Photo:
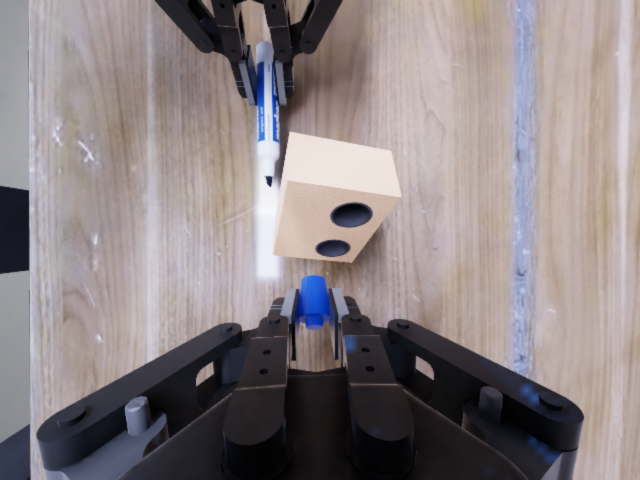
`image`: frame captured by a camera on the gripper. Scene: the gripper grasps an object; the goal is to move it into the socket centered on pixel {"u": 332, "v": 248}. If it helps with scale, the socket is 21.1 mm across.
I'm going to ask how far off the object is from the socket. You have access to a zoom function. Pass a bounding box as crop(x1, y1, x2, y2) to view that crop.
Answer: crop(210, 200, 380, 370)
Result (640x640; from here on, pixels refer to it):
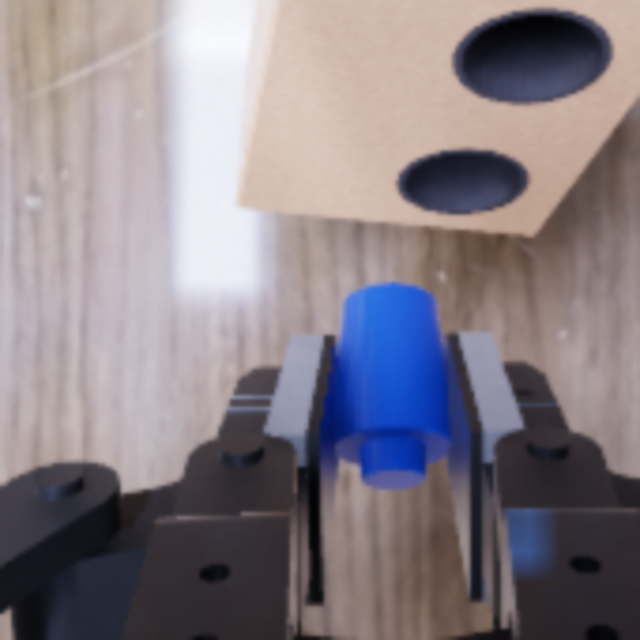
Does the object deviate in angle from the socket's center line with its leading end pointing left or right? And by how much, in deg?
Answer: Left, 1°
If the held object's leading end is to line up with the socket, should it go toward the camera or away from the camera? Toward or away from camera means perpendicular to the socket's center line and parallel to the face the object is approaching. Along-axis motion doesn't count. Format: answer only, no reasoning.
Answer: Away
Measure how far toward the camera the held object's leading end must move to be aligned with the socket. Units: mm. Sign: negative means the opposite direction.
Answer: -7
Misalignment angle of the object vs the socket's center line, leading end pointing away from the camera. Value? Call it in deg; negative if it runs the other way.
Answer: 4
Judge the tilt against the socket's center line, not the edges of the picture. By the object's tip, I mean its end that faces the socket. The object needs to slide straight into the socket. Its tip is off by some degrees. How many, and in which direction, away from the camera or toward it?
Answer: 4 degrees, away from the camera.
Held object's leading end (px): (390, 304)
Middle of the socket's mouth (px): (462, 183)
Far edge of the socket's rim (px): (461, 211)
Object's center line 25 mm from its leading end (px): (393, 458)
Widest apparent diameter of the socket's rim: 117 px
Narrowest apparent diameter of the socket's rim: 58 px
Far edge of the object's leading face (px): (392, 325)
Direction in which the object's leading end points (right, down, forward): [-0.03, -0.82, 0.58]
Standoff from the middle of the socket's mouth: 26 mm
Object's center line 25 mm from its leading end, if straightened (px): (391, 461)
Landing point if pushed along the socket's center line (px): (389, 166)
